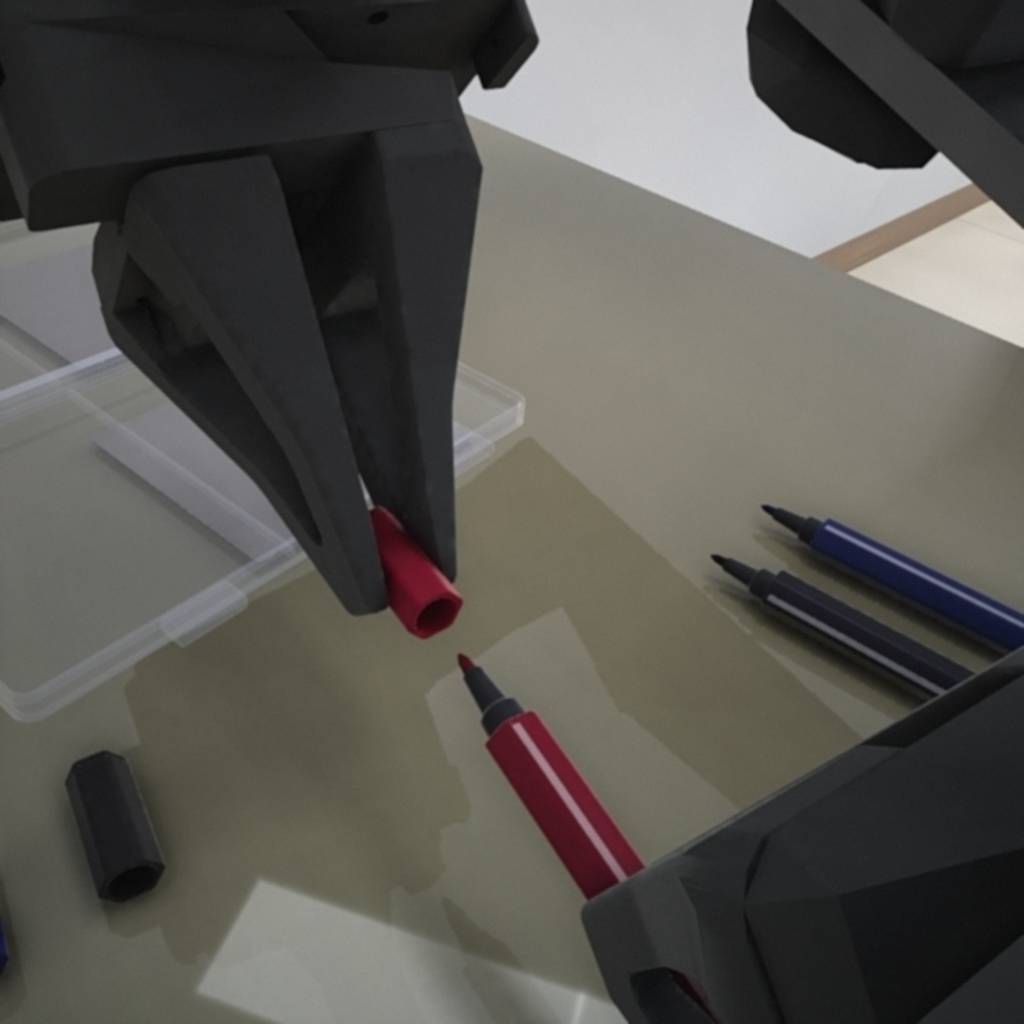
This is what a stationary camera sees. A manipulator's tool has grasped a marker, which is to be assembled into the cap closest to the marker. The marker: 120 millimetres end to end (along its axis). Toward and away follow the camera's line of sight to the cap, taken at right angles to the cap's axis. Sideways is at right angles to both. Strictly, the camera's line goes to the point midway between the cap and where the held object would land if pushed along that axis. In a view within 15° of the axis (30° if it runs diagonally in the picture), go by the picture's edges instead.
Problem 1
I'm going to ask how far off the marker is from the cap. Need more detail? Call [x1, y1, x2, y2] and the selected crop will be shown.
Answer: [380, 530, 690, 840]
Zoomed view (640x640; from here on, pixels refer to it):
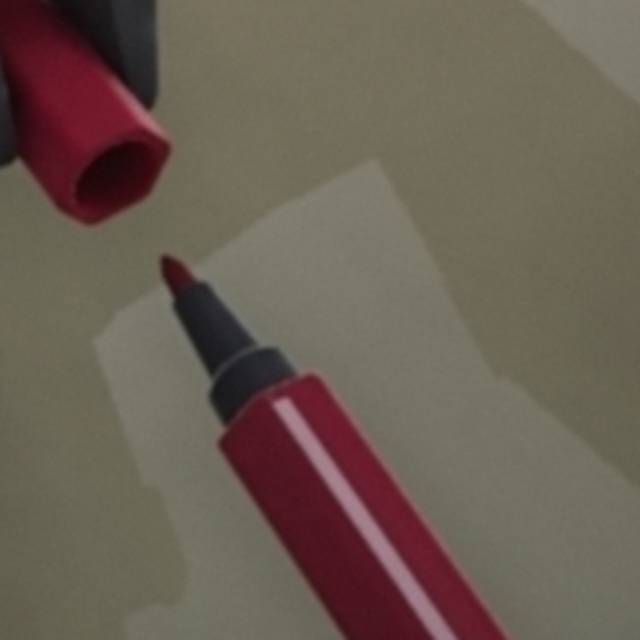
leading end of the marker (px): x=162, y=255
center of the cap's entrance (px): x=115, y=177
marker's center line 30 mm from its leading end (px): x=359, y=541
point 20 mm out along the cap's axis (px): x=241, y=339
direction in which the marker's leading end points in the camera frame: [-0.53, -0.65, 0.54]
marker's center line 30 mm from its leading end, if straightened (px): x=367, y=519
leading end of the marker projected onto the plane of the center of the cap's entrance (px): x=117, y=196
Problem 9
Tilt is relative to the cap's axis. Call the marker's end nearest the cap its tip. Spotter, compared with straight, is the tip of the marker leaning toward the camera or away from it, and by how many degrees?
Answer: Toward the camera, 5°
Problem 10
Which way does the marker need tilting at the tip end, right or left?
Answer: Left
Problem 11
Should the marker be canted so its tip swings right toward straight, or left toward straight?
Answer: Left
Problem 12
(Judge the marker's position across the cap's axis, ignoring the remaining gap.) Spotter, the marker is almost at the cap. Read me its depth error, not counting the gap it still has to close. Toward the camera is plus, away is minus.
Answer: -2.3 mm
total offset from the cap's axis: 2.5 mm
